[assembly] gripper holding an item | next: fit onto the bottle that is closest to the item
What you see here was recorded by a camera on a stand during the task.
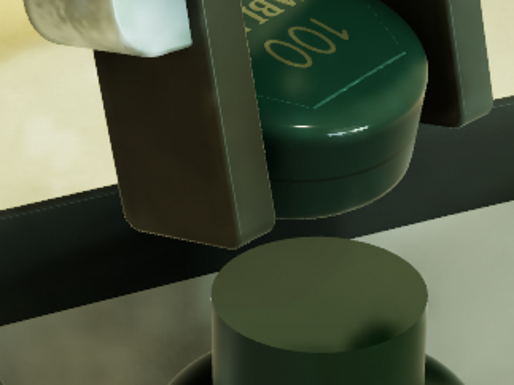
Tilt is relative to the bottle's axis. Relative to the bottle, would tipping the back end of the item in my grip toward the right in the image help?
No
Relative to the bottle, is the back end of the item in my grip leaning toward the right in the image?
Yes
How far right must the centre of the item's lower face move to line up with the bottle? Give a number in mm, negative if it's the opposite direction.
7.0
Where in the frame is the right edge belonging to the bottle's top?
(429, 293)
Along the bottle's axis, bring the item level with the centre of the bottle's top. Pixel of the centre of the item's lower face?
(270, 279)
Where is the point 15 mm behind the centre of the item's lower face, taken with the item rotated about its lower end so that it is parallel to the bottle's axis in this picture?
(270, 35)
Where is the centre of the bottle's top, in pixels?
(319, 292)
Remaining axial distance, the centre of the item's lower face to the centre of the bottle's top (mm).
23.4 mm
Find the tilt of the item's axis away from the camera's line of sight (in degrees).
55°
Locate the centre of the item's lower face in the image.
(270, 134)
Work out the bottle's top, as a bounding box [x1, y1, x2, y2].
[211, 236, 427, 352]
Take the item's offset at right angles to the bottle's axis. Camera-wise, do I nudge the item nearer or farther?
nearer
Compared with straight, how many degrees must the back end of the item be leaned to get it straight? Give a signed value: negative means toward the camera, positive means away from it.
+7°
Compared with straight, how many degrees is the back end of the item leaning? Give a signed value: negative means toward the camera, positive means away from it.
-7°
